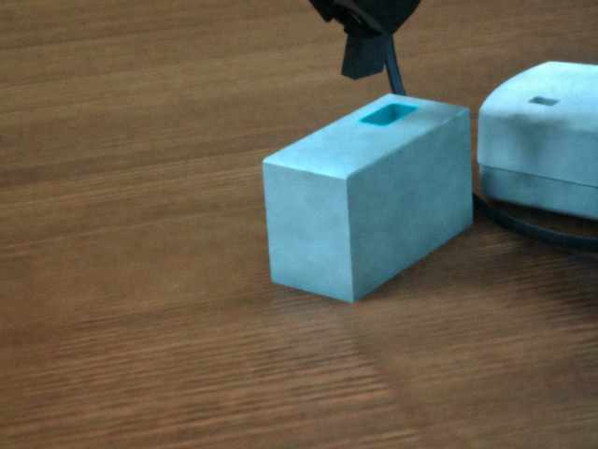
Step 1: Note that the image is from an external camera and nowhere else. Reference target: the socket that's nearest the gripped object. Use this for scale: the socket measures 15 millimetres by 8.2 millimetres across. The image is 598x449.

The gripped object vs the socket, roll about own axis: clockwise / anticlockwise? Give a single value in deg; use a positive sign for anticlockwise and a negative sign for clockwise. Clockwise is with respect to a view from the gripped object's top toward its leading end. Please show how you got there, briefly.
Across its leading end, its midline runs from x=354, y=69 to x=369, y=75
Matched to the socket, that would run from x=354, y=70 to x=369, y=75
So it's rolled about 2° clockwise
Final answer: -2

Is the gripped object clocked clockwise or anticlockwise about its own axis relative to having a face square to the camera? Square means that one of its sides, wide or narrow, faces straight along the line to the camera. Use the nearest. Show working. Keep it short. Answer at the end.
Across its leading end, its midline runs from x=354, y=69 to x=369, y=75
Square to the camera, that would run from x=353, y=71 to x=371, y=74
So it's rolled about 33° clockwise
Final answer: Clockwise

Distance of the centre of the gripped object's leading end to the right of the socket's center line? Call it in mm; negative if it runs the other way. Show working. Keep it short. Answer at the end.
Leading end at x=362, y=72, socket at x=388, y=114
Gap along the axis ≈ 11.5 mm
Pushed straight in, it lands at x=364, y=117
Its miss has a component of 24.3 px to the left
Scale that way ≈ 4.05 px/mm
Offset = 24.3 / 4.05 = 6.0 mm
Final answer: -6.0

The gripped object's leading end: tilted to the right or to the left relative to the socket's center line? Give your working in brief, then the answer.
Leading end at x=362, y=72
10 mm back along its center line: x=369, y=34
If it were straight, that would be at x=359, y=33
The difference has a component of 9.0 px to the right
At about 4.14 px/mm, that's 9.0 / 4.14 = 2.2 mm
Its top leans asin(2.2 / 10) = 13° that way, so its leading end points to the left
Final answer: Left

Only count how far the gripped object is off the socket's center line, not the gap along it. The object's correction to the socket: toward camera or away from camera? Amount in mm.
Away from camera, 1.3 mm.

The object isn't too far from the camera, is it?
No, it isn't.
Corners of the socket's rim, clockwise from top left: x=357, y=121, x=391, y=103, x=419, y=107, x=385, y=126
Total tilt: 13°
